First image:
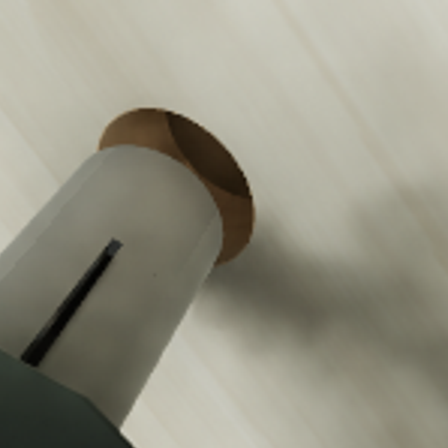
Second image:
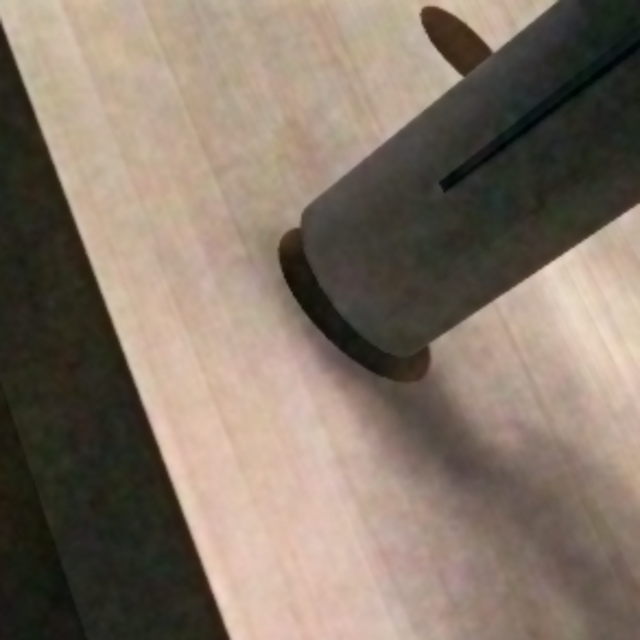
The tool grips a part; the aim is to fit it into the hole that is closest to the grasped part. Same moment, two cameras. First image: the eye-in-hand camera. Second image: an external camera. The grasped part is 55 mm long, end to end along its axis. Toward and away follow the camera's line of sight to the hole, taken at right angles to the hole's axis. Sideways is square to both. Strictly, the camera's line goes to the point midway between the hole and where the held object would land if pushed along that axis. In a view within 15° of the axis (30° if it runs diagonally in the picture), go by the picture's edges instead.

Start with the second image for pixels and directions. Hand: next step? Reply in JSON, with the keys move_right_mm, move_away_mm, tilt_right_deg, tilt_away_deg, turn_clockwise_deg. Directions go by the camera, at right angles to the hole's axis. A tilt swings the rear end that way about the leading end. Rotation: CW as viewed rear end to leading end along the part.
{"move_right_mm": 1.1, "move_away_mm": 1.7, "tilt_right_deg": -8, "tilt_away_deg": -2, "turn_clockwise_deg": 0}
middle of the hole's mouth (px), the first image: (173, 190)
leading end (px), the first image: (148, 214)
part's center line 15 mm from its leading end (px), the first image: (73, 317)
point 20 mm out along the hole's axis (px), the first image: (42, 321)
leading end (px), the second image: (359, 281)
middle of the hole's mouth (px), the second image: (356, 303)
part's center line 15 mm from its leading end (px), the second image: (505, 172)
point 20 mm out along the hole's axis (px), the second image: (525, 134)
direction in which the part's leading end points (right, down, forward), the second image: [-0.73, 0.48, 0.49]
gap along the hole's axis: 2.4 mm
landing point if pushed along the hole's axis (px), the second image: (340, 300)
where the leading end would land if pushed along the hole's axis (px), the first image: (161, 201)

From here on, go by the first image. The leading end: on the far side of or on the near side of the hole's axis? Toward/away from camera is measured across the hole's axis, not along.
far side
